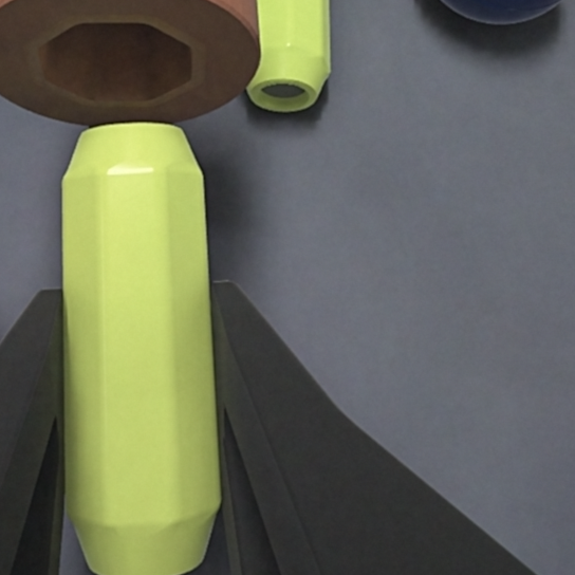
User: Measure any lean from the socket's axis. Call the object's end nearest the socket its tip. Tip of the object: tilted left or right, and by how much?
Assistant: Left by 4°
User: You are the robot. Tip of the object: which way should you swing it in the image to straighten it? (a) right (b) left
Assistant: a
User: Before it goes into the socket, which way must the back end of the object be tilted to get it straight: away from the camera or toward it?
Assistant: The back end must be tilted 17° toward the camera.
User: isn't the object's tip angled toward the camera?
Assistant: yes
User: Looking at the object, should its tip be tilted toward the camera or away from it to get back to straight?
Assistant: away
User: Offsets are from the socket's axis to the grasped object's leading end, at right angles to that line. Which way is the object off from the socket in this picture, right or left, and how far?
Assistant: Right, 2 mm
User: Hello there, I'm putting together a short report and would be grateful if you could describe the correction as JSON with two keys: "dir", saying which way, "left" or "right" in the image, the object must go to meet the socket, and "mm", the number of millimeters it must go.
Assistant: {"dir": "left", "mm": 2}
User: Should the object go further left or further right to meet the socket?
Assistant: left
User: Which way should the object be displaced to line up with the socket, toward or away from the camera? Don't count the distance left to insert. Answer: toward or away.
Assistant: toward
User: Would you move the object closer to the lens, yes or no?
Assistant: Yes
